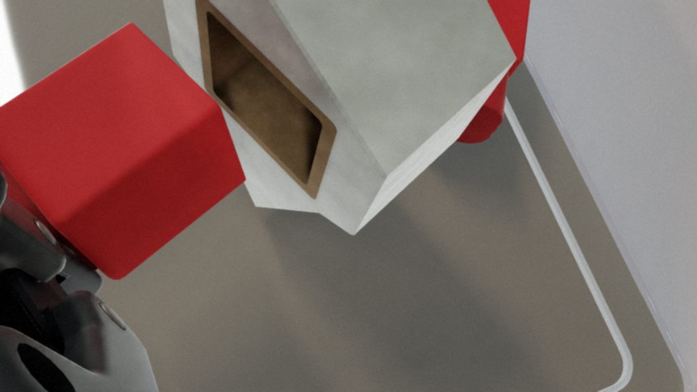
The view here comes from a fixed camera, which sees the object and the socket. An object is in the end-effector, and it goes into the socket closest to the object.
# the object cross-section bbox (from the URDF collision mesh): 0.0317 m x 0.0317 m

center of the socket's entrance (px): [261, 105]
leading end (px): [192, 105]
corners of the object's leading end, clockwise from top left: [129, 18], [220, 105], [247, 181], [170, 105]
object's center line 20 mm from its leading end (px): [119, 158]
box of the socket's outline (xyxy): [206, 8, 323, 186]
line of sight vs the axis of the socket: 70°
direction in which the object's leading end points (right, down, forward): [0.72, -0.62, 0.30]
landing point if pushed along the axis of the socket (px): [232, 75]
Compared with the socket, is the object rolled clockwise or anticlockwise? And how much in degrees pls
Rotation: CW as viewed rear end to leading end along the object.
anticlockwise, 12°
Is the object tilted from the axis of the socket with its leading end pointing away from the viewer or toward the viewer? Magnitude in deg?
toward, 3°
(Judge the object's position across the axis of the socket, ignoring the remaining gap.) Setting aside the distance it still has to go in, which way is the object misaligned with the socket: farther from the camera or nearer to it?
Farther
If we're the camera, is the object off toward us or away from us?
away from us
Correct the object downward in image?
Yes
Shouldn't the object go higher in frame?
No
